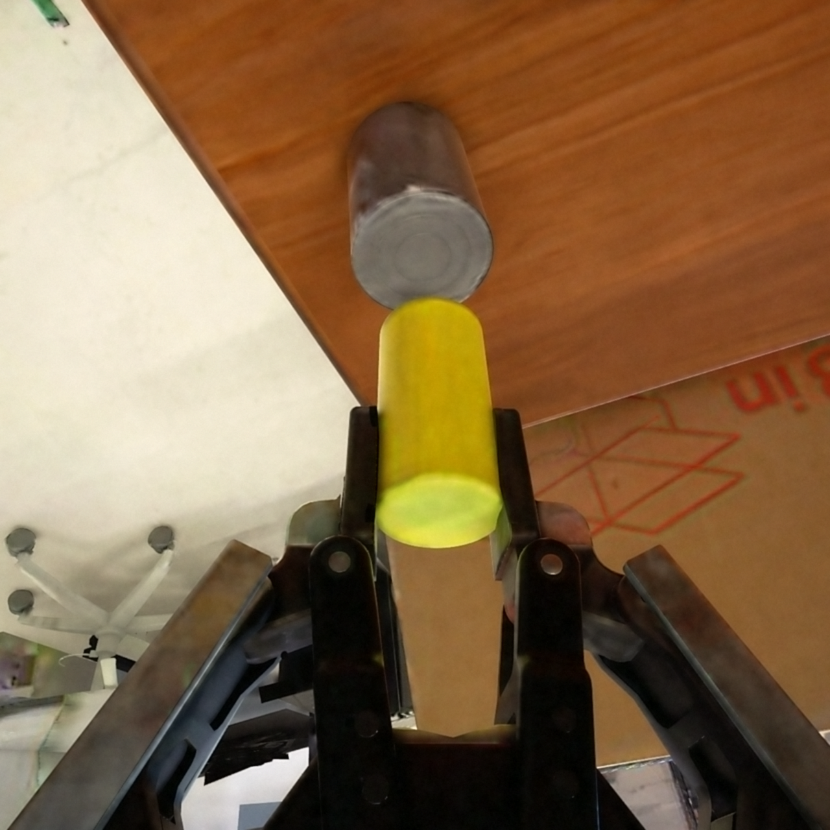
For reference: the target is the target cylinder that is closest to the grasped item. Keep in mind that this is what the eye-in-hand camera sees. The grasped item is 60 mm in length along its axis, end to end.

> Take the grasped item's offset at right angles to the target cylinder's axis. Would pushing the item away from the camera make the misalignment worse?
Yes

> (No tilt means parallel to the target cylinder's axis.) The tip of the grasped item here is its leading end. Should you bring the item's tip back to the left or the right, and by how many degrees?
The left, 4.8°

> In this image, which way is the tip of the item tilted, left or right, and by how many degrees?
Right, 4.8 degrees

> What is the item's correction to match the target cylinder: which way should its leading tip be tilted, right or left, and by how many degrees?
Left, 4.8 degrees

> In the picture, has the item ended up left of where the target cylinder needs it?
Yes

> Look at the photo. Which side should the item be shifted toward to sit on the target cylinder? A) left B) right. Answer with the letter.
B

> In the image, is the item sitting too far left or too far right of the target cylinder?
Left
